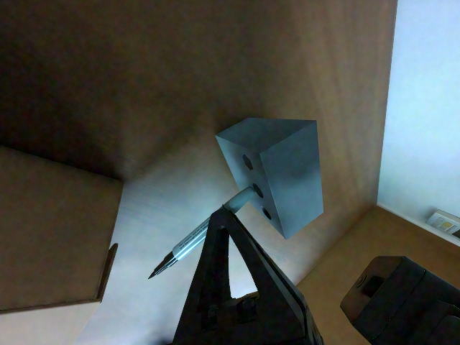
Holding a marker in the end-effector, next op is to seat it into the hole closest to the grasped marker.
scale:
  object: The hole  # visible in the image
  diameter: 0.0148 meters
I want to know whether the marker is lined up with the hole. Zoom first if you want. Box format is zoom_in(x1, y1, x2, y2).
zoom_in(190, 140, 290, 240)
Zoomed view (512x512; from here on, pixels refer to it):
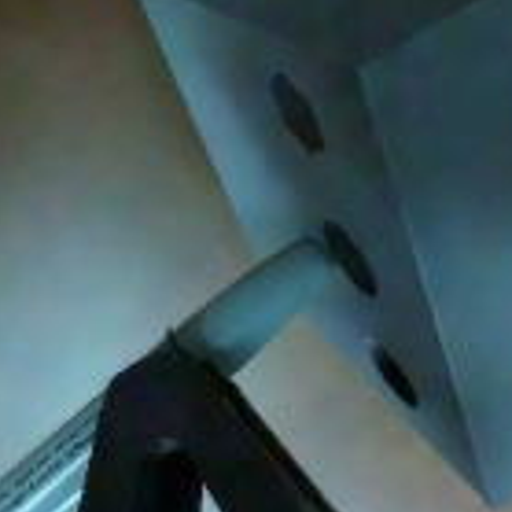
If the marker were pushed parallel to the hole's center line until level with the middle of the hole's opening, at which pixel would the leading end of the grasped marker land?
(336, 241)
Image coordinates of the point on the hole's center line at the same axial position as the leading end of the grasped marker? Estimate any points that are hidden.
(335, 267)
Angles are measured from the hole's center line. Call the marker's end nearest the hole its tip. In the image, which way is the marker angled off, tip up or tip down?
Tip up
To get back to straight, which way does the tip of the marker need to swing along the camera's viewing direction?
Away from the camera
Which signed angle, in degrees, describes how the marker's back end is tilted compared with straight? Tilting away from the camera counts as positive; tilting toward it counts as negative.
+14°
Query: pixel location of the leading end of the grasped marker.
(323, 249)
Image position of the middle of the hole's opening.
(349, 258)
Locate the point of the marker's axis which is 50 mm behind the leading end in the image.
(100, 441)
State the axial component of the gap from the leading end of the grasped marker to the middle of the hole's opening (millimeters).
3 mm
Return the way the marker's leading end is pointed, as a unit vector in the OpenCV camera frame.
[0.75, -0.66, -0.03]
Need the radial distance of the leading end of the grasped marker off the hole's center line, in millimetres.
4 mm
